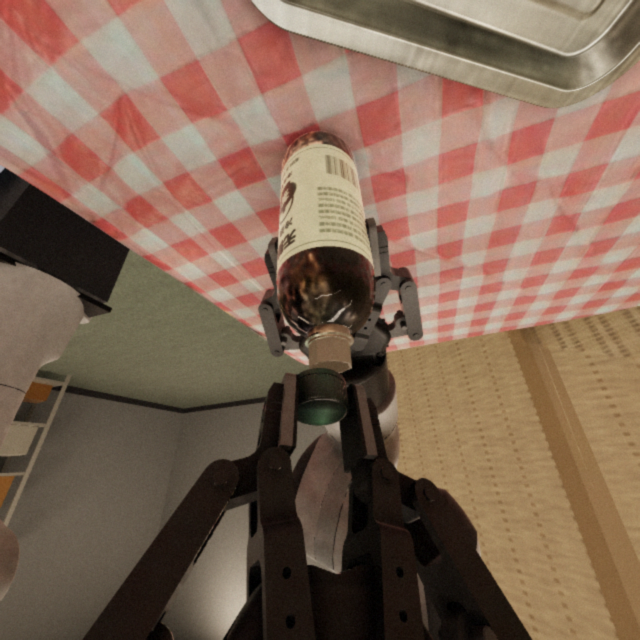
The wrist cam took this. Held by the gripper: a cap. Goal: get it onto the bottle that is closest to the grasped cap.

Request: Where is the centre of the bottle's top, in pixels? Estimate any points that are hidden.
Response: (330, 367)
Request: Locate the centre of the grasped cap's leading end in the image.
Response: (318, 384)
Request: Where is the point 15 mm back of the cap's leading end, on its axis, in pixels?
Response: (319, 409)
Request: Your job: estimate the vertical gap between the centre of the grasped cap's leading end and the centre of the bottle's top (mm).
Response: 8.3 mm
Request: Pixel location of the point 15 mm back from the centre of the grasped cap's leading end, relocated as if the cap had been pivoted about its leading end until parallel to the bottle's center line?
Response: (319, 412)
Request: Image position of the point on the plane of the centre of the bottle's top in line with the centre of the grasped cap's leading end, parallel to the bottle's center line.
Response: (318, 369)
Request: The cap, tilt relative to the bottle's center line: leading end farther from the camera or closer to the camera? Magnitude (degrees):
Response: Farther, 20°
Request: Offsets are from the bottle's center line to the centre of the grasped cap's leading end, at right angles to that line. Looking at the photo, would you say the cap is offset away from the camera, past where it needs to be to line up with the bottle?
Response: Yes
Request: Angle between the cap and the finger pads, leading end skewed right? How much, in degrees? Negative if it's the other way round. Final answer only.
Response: 0
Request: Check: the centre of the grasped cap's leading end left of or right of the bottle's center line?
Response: Left
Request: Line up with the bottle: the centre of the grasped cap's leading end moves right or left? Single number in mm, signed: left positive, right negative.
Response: -7.1
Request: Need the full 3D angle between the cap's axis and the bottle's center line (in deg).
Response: 20°
